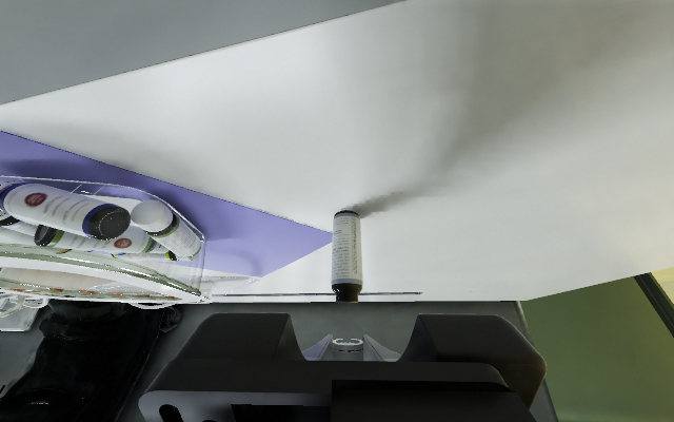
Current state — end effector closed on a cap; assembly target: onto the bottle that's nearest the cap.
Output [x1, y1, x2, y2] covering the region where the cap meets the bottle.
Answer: [270, 270, 380, 380]
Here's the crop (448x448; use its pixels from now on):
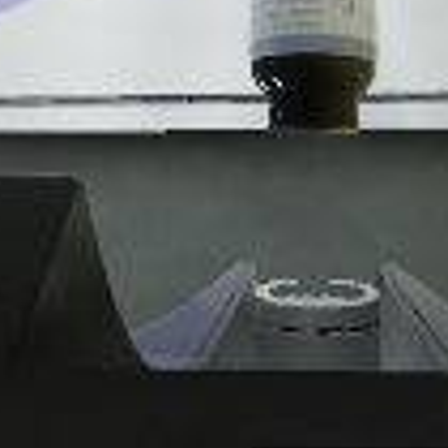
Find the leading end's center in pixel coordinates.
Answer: [316, 291]
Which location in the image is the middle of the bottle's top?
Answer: [313, 129]
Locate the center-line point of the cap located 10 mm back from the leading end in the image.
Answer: [317, 363]
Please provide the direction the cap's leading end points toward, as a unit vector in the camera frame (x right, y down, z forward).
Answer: [0.01, -0.93, 0.36]
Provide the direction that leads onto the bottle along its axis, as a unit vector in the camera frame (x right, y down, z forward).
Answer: [0.02, -0.87, 0.49]
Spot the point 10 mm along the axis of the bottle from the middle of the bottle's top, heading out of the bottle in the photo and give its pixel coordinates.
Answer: [314, 192]
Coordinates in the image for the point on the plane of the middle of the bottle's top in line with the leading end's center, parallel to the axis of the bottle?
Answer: [316, 131]
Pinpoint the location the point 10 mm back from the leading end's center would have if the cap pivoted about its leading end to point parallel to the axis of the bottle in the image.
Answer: [317, 365]
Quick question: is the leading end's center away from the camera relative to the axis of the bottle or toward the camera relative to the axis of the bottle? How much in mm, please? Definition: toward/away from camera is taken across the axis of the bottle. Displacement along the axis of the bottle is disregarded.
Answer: Can't tell exactly from this view: somewhere between 11.0 mm toward and 15.0 mm away. I'd look again from closer, or from another side.
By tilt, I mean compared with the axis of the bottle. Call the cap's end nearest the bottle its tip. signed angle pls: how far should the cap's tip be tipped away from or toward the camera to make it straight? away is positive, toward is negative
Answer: +9°
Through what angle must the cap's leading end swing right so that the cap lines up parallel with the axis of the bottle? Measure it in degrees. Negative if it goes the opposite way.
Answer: 0
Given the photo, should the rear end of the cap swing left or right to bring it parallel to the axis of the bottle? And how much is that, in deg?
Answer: 0 degrees
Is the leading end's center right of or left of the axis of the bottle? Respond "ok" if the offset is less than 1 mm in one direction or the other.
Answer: ok
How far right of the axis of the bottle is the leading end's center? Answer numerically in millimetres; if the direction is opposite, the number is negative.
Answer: +0.4
